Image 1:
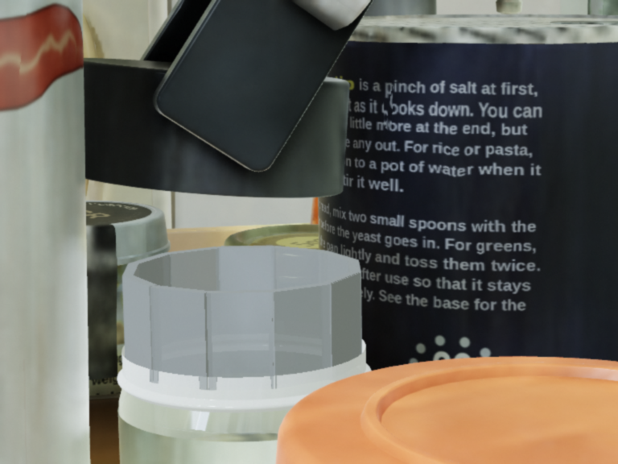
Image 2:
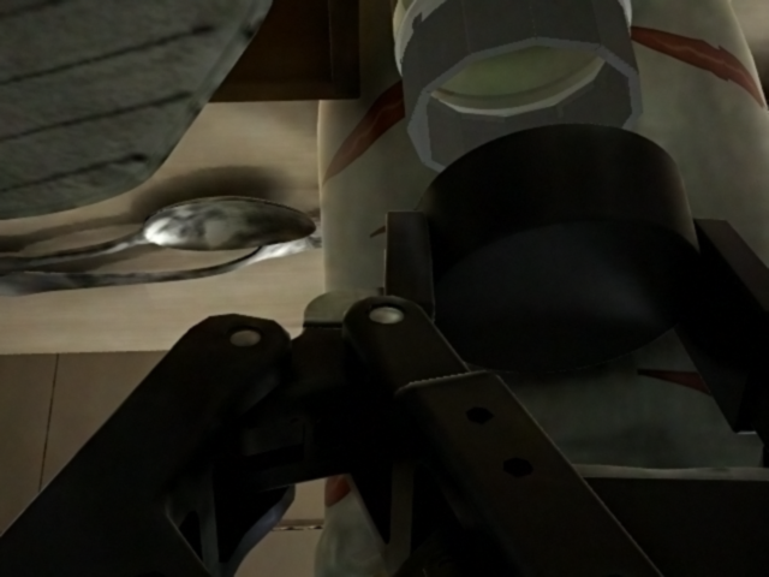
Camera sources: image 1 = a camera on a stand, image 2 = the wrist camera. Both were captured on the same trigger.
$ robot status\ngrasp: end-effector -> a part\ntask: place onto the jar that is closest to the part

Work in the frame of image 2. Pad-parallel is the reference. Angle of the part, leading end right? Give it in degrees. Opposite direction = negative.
-2

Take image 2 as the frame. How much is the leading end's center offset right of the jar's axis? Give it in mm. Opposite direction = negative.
0.9

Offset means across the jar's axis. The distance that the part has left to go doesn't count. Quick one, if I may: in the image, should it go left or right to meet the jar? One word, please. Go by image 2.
left

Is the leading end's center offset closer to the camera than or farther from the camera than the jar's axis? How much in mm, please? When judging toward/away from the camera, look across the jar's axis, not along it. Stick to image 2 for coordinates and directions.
farther, 7.9 mm

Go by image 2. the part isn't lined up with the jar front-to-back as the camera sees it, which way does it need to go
forward, toward the camera

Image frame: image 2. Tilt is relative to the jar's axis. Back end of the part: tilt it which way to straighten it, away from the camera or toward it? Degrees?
Away from the camera, 6°

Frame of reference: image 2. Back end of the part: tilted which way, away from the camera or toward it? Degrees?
Toward the camera, 6°
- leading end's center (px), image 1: x=202, y=180
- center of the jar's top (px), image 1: x=242, y=266
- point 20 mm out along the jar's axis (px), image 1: x=240, y=157
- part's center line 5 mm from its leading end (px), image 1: x=204, y=152
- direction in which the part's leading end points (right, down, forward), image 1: [-0.09, 0.99, 0.13]
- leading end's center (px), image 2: x=545, y=217
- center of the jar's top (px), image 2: x=525, y=122
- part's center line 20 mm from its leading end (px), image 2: x=561, y=307
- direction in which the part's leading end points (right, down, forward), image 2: [-0.03, -0.82, 0.57]
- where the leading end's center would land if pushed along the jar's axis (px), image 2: x=534, y=146
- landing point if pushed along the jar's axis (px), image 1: x=204, y=271

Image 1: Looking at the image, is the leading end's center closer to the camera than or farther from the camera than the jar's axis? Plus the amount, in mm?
closer, 4.0 mm

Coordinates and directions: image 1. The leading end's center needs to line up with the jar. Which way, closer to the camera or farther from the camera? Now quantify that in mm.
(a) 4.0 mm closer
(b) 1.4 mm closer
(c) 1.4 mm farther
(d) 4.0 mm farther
d
